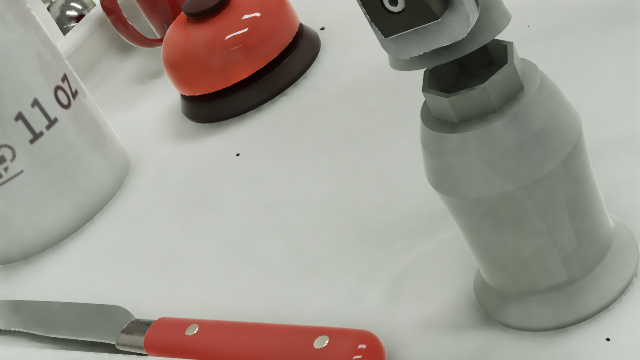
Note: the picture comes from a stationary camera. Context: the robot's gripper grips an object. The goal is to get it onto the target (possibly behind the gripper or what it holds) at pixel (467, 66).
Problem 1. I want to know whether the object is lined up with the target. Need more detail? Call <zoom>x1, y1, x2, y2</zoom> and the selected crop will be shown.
<zoom>320, 0, 560, 240</zoom>
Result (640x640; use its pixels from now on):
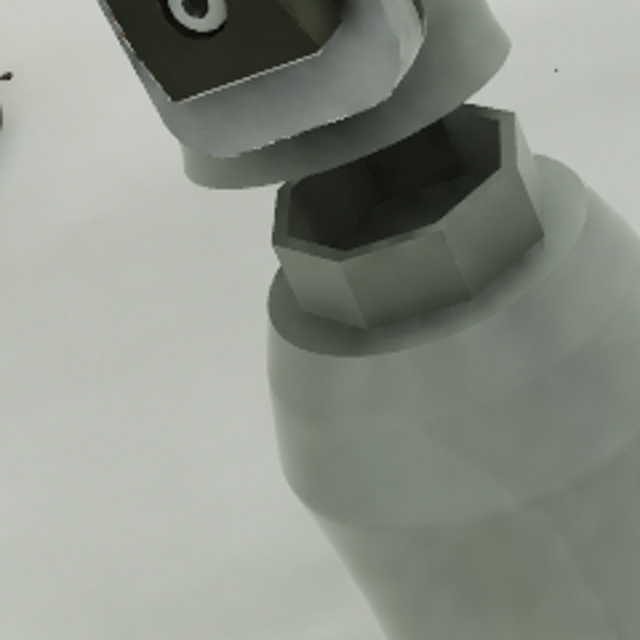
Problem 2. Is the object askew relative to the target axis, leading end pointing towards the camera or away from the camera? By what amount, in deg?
Towards, 9°
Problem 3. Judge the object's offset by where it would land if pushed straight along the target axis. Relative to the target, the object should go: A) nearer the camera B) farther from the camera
A
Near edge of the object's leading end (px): [367, 155]
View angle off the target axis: 62°
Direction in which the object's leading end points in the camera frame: [0.40, 0.83, 0.38]
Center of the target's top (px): [392, 177]
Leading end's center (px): [344, 103]
